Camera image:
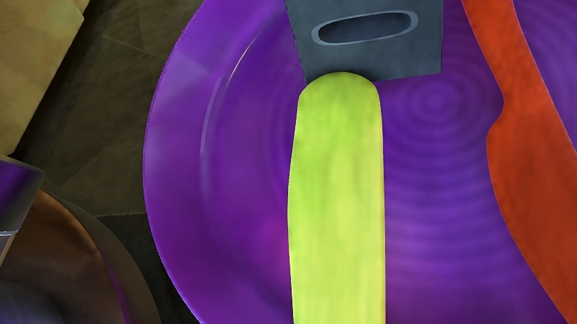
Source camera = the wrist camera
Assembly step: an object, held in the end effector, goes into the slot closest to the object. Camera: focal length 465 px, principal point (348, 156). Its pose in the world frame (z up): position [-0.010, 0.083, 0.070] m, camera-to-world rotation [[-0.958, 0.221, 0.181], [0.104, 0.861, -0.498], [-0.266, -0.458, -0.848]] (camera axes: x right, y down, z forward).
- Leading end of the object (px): (336, 74)
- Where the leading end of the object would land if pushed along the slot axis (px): (336, 72)
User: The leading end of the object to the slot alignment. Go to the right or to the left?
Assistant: Right
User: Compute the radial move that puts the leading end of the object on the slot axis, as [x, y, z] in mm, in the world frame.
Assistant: [-9.8, -2.0, 9.8]
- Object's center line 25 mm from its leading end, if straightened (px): (340, 151)
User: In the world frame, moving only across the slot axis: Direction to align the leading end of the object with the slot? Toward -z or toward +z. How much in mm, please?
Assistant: +z, 10 mm
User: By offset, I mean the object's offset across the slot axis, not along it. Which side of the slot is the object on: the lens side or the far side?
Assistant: the far side
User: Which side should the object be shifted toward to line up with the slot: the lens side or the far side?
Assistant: the lens side
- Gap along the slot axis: 1 mm
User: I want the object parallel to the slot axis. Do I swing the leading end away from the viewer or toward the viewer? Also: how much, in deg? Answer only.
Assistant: Away, 3.7°
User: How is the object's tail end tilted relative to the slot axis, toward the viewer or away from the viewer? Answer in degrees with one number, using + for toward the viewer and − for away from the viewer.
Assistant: -3.7
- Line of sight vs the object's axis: 42.6°
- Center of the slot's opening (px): (364, 28)
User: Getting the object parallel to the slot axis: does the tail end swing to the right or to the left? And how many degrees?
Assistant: Right, 1.3°
